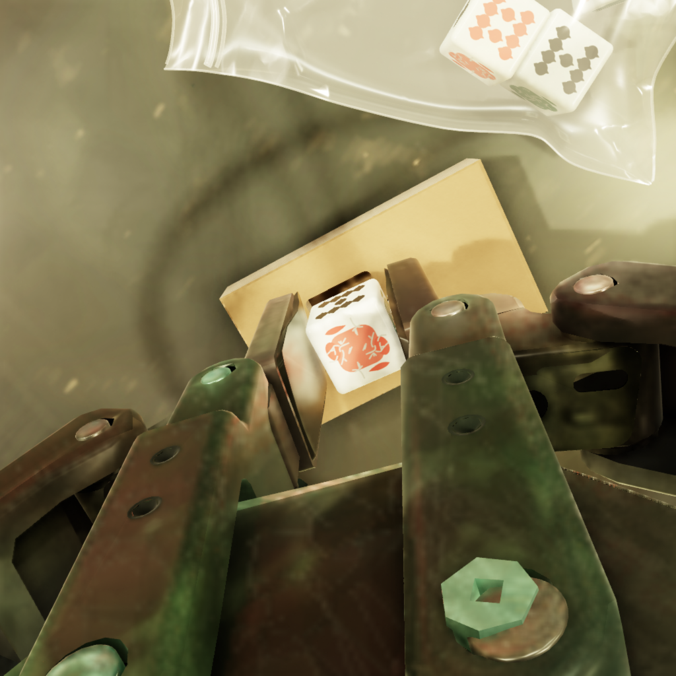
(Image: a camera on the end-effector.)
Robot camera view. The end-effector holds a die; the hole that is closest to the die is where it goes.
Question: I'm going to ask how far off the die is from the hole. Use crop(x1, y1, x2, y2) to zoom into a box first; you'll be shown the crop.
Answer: crop(240, 200, 460, 420)
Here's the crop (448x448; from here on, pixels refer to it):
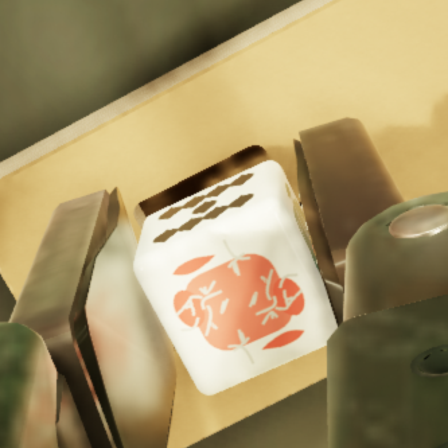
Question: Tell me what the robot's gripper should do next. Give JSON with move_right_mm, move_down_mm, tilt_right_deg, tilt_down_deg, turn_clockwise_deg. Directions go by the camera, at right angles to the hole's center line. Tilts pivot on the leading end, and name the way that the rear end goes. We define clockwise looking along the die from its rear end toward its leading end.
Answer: {"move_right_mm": -0.5, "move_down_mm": 2.5, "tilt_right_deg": 3, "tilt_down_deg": -4, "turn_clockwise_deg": -1}
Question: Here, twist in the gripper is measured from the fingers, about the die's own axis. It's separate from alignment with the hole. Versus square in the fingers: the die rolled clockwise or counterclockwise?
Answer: counterclockwise
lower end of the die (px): [240, 250]
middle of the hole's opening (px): [228, 237]
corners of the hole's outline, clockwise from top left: [129, 208], [260, 139], [326, 267], [198, 332]
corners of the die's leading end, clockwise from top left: [140, 216], [274, 152], [339, 282], [208, 342]
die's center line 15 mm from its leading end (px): [241, 299]
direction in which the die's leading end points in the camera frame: [0.02, -0.34, 0.94]
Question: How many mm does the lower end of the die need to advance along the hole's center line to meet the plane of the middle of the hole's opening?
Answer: Hard to tell when looking along the axis: about 5 to 22 mm. A side view would help.
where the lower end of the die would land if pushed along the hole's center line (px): [233, 216]
